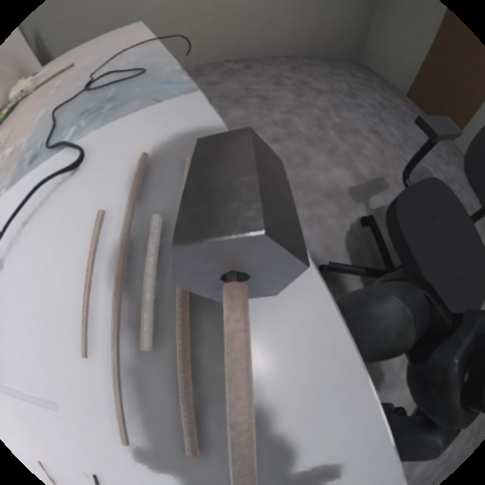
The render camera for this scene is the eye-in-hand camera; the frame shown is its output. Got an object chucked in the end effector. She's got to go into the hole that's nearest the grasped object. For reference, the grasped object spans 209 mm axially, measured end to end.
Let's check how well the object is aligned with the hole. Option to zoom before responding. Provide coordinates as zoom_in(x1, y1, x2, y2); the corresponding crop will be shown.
zoom_in(130, 240, 270, 380)
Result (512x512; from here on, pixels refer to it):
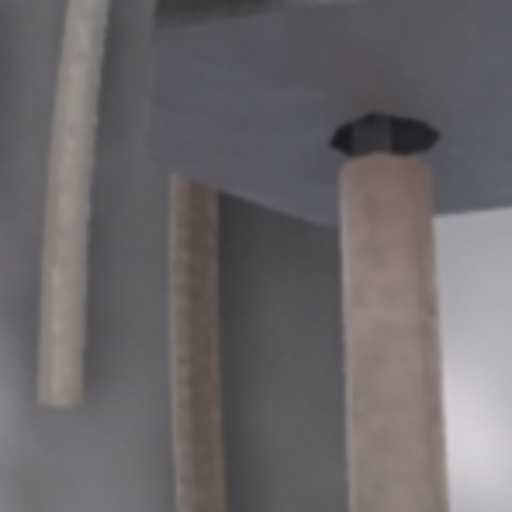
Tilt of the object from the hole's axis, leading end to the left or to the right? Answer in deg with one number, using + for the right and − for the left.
-0.8
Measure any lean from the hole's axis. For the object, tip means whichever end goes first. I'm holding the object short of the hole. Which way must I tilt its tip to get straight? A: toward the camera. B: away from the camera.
B
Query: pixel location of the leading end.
(383,167)
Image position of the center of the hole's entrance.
(385,138)
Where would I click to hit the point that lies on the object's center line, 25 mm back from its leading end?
(395,488)
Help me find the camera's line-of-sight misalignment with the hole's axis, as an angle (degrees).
63.7°
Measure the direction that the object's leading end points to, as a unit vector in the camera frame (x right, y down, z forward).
[-0.04, -0.87, 0.49]
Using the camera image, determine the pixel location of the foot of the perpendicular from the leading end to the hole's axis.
(386,164)
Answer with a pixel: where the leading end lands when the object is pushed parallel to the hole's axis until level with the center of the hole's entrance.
(382,141)
